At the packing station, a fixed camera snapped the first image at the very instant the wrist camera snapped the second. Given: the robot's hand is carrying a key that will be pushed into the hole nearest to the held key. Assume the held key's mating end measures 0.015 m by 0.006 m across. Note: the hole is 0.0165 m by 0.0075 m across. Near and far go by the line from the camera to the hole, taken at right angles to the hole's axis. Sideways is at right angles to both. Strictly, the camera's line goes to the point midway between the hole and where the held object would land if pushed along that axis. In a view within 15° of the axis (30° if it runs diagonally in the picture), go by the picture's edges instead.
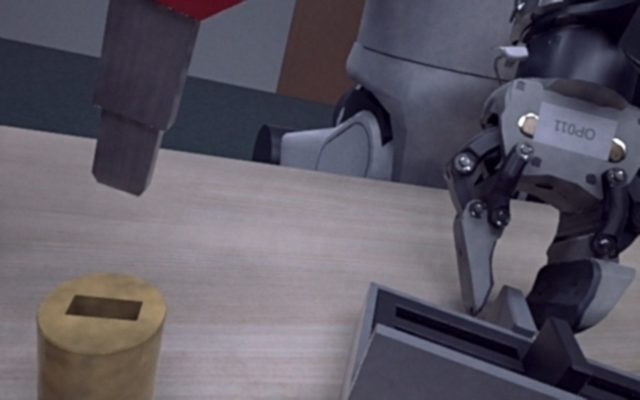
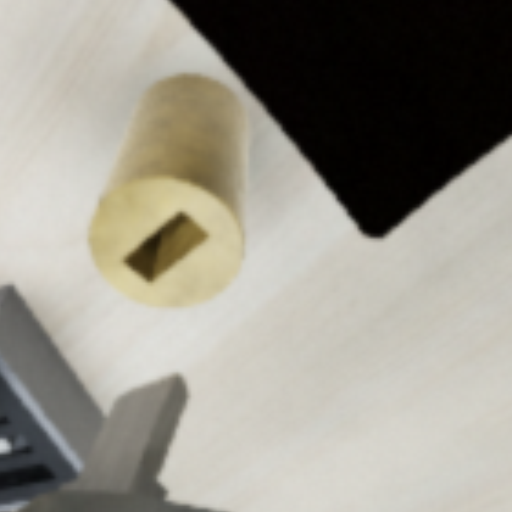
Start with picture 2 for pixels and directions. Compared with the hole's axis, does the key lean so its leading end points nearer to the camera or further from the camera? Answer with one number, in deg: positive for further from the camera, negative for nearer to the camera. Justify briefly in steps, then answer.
If it were straight, the key would be seen about 46° from end-on
It's seen about 48° from end-on
Its rear end leans 48 - 46 = 2° further from the camera, so its leading end points nearer to the camera
=> -2
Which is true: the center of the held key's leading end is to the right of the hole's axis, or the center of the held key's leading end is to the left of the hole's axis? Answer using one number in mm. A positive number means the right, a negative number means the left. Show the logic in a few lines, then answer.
Leading end at (157, 383), hole at (164, 248)
Gap along the axis ≈ 32.0 mm
Pushed straight in, it lands at (179, 262)
Its miss has a component of 16.5 px to the right
Scale that way ≈ 5.33 px/mm
Offset = 16.5 / 5.33 = 3.1 mm
=> 3.1
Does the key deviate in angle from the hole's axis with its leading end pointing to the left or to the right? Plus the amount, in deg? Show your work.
Leading end at (157, 383)
10 mm back along its center line: (136, 432)
If it were straight, that would be at (148, 434)
The difference has a component of 12.4 px to the left
At about 7.12 px/mm, that's 12.4 / 7.12 = 1.7 mm
Its rear end leans asin(1.7 / 10) = 10° that way, so its leading end points to the right
=> right, 10°
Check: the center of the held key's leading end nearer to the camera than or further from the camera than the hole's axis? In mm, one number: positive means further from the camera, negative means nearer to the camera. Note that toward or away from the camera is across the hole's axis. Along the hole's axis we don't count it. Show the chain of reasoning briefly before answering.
Picture 2: leading end at (157, 383), hole at (164, 248)
Picture 1: leading end at (119, 188), hole at (105, 307)
Let g be the gap along the axis, d the offset away from picture 2's camera, and s the offset to the right in picture 2
s ≈ 3.1 mm
In picture 2 it looks 20.2 mm out along the axis: 0.57 g + 0.82 d - 0.02 s = 20.2
In picture 1 it looks 1.1 mm across the axis (right is positive): 0.92 d - 0.39 s = 1.1
Solving: g = 31.9 mm, d = 2.5 mm
=> 2.5
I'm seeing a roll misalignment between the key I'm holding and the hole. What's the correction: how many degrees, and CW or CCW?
8° CCW
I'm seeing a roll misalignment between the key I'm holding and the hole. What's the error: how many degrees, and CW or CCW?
8° CW
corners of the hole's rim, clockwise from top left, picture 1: (74, 294), (143, 301), (137, 321), (64, 314)
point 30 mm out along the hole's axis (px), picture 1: (113, 204)
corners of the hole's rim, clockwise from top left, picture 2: (121, 260), (181, 209), (210, 235), (149, 284)
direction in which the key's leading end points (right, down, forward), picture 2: [0.31, -0.59, 0.75]
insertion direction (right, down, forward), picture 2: [0.14, -0.61, 0.78]
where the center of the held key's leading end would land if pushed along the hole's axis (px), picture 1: (110, 297)
